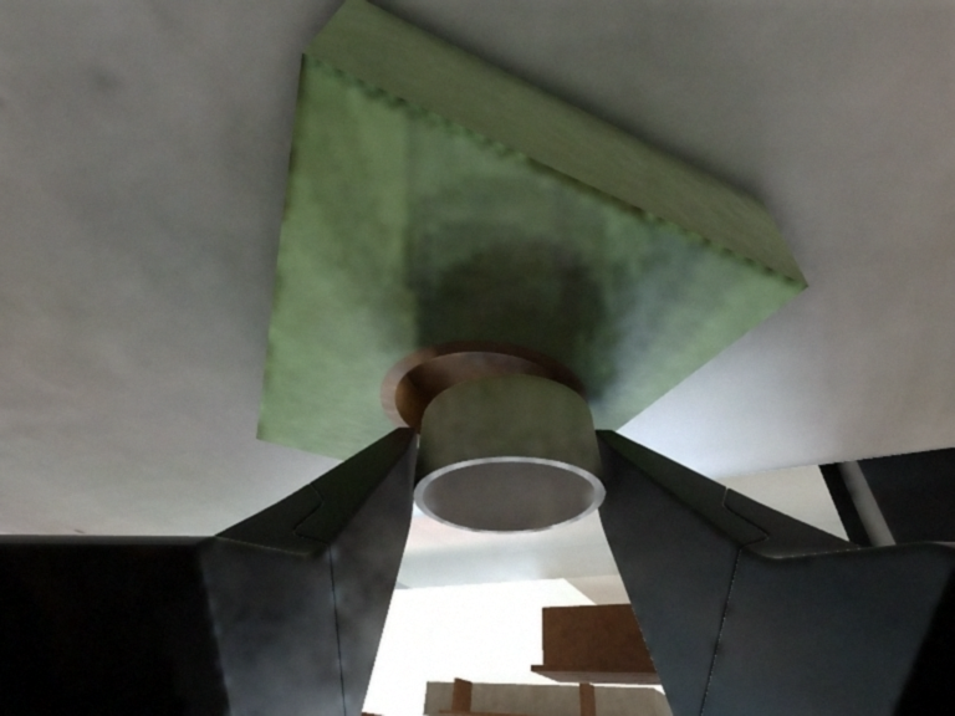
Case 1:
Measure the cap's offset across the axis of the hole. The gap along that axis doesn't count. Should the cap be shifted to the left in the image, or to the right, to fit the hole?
It should be shifted to the left.

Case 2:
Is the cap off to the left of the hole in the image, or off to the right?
It's off to the right.

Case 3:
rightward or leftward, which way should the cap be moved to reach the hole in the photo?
leftward

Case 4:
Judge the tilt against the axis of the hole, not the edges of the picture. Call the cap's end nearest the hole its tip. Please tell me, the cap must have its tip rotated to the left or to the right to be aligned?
To the right.

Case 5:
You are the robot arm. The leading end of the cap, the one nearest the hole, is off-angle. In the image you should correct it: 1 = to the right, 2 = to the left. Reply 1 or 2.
1

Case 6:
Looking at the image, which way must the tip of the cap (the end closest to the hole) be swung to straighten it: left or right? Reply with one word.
right
